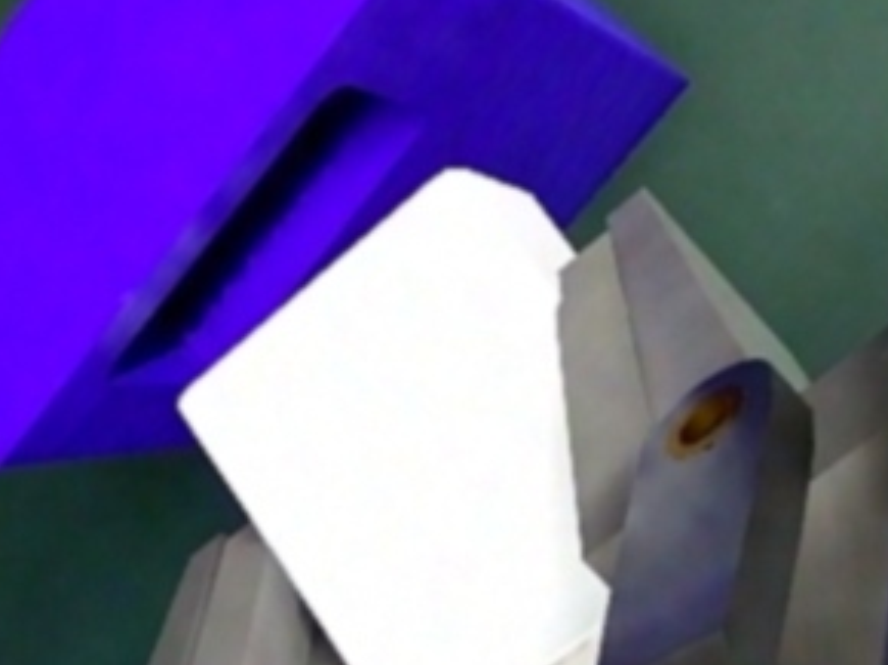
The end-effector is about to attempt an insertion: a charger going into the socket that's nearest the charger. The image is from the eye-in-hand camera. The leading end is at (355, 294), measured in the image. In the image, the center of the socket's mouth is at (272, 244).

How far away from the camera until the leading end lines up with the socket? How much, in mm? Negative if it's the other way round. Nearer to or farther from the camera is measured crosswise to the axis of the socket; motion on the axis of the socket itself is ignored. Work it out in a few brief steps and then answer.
Leading end at (355, 294), socket at (272, 244)
Gap along the axis ≈ 9.2 mm
Pushed straight in, it lands at (294, 234)
Its miss has a component of 9.2 px further from the camera
Scale that way ≈ 3.54 px/mm
Offset = 9.2 / 3.54 = 2.6 mm
So: -2.6
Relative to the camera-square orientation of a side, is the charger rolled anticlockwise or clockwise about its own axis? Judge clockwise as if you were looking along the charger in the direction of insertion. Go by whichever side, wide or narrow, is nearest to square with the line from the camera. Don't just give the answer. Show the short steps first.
Across its leading end, its midline runs from (223, 405) to (495, 176)
Square to the camera, that would run from (203, 400) to (507, 188)
So it's rolled about 17° anticlockwise
So: Anticlockwise
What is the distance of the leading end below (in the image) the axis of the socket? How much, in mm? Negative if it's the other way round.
-2.3
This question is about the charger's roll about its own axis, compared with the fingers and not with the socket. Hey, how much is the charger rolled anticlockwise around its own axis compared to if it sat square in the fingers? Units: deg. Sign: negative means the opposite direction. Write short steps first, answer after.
Across its leading end, its midline runs from (223, 405) to (495, 176)
Square in the fingers, that would run from (223, 405) to (495, 176)
So it's rolled about 0°
So: 0
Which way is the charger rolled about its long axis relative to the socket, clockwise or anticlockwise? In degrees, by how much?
Clockwise, 1°
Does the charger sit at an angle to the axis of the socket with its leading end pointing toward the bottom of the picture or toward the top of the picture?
Up
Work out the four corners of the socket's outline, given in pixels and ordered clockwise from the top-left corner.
(336, 80), (435, 114), (218, 380), (95, 386)
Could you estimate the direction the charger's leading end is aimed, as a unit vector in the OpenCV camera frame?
[-0.56, -0.79, 0.25]
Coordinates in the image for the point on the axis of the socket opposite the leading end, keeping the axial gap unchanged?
(333, 305)
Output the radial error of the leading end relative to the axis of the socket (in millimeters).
3.5 mm
